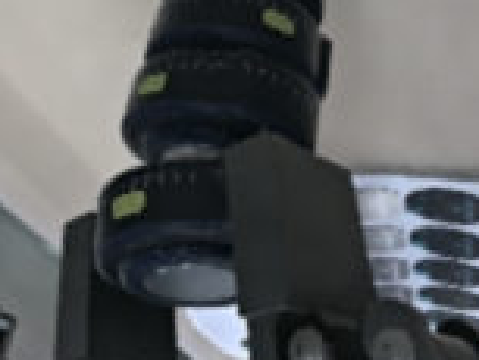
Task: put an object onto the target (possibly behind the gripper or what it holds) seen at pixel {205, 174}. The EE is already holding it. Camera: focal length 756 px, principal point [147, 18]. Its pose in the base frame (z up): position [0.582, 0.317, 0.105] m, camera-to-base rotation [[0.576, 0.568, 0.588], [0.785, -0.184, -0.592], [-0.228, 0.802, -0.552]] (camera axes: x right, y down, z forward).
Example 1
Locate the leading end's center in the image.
[201, 201]
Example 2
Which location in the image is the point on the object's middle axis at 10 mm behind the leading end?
[201, 267]
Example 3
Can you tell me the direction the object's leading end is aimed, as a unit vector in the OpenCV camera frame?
[0.03, -0.78, 0.62]
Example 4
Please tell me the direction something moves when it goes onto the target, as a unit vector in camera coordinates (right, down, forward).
[0.23, -0.80, 0.55]
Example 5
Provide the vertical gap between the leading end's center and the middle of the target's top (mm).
5.1 mm
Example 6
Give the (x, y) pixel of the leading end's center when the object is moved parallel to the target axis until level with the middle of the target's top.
[207, 170]
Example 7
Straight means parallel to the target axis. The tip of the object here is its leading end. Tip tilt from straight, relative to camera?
4° away from the camera.
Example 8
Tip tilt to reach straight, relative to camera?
4° toward the camera.
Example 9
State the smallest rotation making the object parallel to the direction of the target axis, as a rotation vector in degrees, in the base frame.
[11, -3, 0]
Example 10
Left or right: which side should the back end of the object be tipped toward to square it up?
Left
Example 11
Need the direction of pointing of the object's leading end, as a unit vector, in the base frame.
[-0.06, -0.20, -0.98]
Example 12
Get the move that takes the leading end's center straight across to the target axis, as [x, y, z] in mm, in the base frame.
[1.2, -1.1, 0.0]
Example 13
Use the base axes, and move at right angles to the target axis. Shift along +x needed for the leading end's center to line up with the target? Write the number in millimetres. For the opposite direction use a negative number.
+1.2
